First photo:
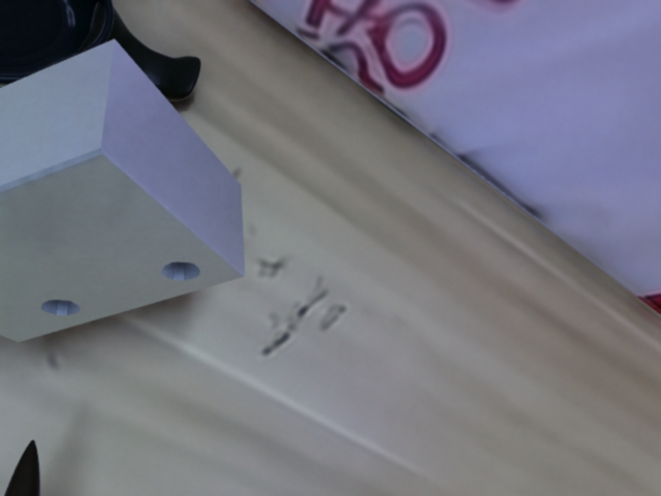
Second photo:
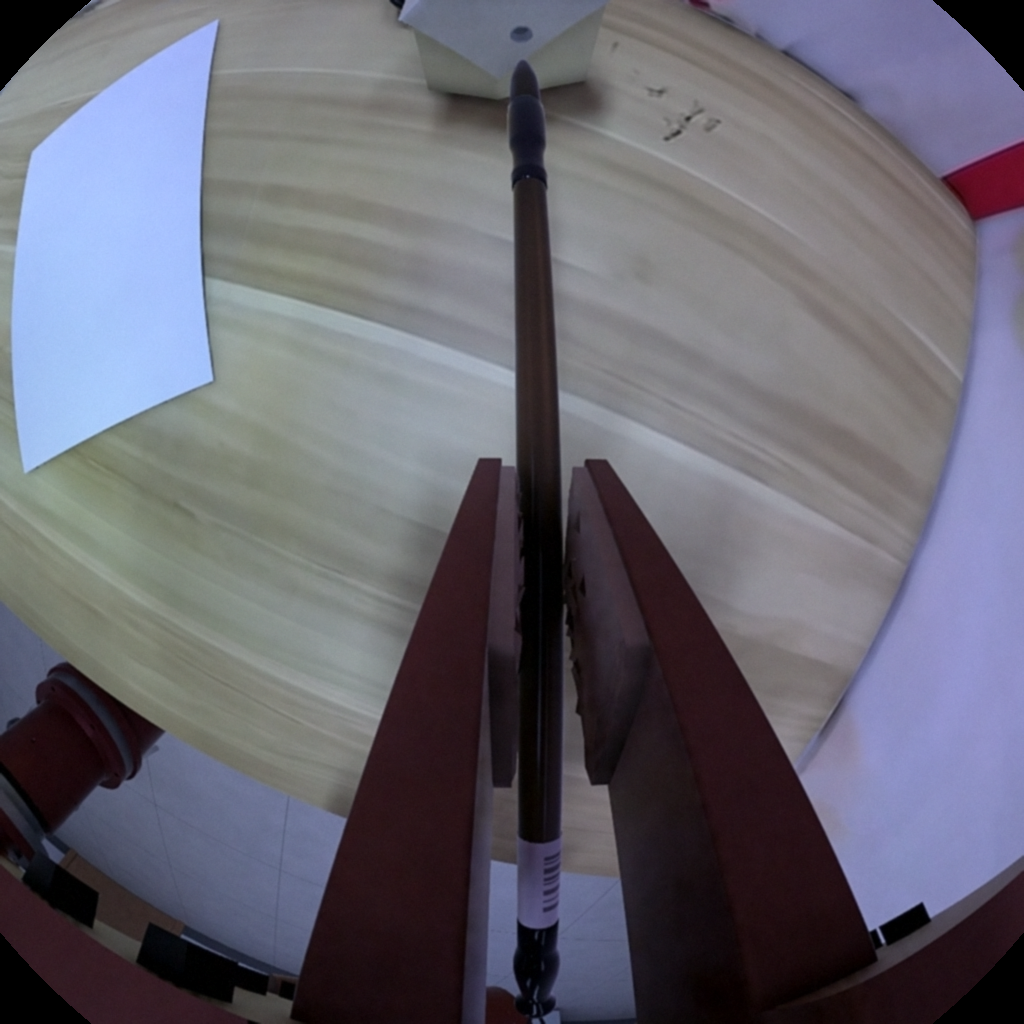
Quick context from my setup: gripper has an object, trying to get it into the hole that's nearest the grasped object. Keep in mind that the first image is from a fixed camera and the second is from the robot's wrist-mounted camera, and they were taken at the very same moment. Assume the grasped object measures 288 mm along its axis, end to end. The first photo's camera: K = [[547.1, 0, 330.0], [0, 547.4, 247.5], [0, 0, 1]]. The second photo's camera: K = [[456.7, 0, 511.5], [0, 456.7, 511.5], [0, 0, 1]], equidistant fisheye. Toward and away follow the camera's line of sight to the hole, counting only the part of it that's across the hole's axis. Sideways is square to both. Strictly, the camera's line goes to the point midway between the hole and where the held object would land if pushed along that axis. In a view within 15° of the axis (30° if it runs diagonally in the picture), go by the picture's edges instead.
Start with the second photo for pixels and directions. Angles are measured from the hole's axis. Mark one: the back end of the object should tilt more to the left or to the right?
right
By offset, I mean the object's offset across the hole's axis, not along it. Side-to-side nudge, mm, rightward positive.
1.0 mm
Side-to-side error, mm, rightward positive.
-1.0 mm
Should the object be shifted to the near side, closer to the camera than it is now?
No
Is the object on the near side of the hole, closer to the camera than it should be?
Yes
